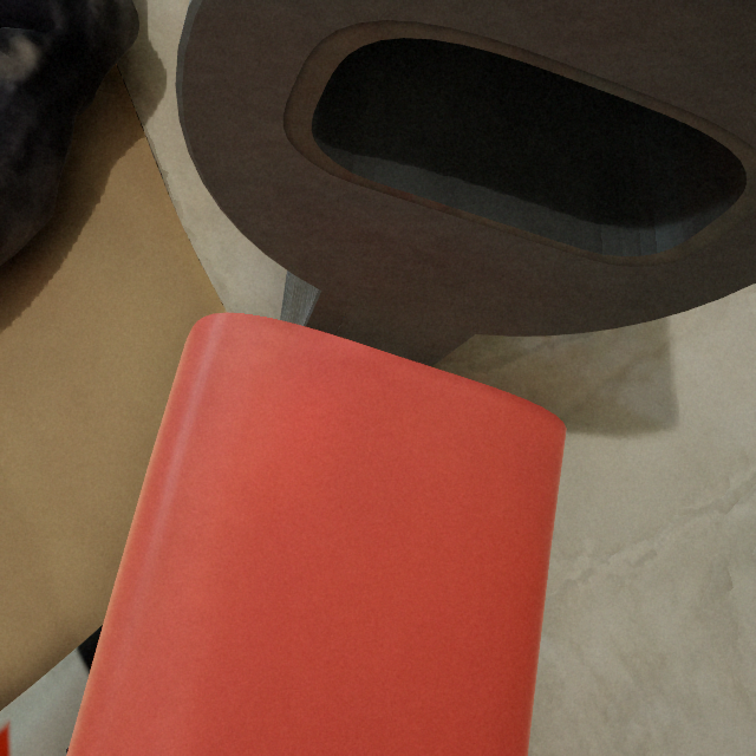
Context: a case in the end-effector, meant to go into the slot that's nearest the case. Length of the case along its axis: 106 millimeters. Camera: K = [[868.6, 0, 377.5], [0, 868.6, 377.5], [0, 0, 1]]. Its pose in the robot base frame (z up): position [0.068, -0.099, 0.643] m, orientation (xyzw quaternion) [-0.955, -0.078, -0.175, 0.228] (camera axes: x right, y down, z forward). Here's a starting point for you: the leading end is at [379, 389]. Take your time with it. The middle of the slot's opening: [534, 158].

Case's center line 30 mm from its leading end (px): [323, 675]
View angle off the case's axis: 63°
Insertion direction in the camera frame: [0.07, -0.88, 0.46]
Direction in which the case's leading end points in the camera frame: [0.17, -0.87, 0.46]
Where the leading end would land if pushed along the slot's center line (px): [389, 265]

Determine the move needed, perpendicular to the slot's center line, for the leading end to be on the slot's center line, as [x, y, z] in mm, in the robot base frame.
[5.7, 0.0, 23.0]

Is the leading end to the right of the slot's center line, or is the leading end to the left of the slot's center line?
Left

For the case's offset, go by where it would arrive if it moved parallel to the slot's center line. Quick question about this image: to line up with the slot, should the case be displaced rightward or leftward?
It should be displaced rightward.

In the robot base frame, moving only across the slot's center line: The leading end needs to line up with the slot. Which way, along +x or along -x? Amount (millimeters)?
+x, 5.7 mm

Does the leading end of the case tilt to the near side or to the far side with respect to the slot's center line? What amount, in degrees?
Far side, 1°

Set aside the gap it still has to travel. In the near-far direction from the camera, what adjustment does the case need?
Move it nearer the camera.

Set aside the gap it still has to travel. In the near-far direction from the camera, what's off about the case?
It's too far from the camera.

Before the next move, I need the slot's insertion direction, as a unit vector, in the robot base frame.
[0.00, 1.00, 0.00]
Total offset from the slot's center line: 23.7 mm
